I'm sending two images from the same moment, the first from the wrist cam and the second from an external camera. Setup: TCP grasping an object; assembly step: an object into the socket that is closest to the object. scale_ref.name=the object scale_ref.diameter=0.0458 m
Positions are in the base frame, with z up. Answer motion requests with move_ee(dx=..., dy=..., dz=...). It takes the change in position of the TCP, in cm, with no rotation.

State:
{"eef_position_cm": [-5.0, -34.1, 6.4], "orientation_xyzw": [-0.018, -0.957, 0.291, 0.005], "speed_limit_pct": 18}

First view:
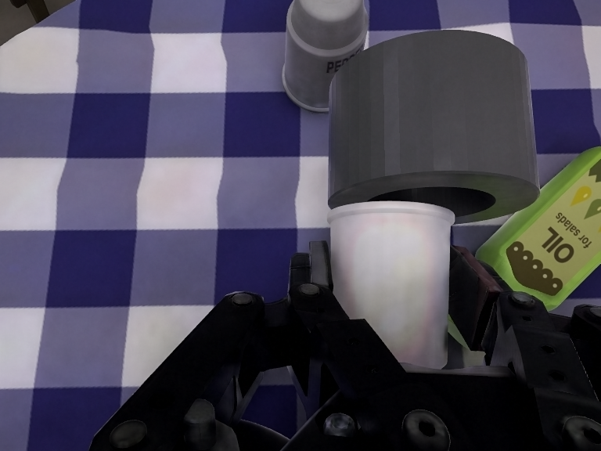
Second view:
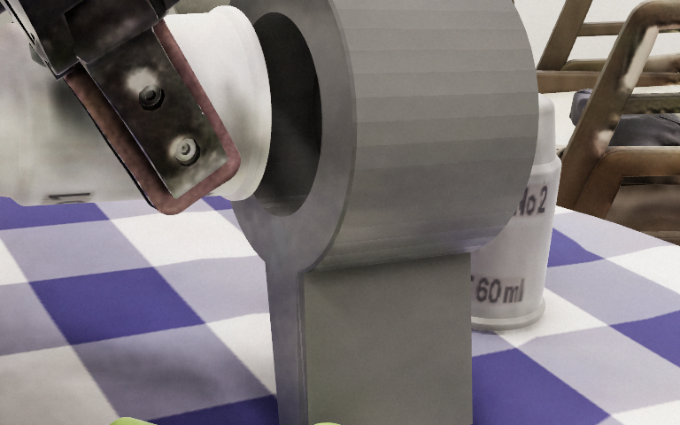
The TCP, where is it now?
[-5.0, -34.1, 6.4]
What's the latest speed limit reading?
18%
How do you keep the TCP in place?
move_ee(dx=0.0, dy=0.0, dz=0.0)
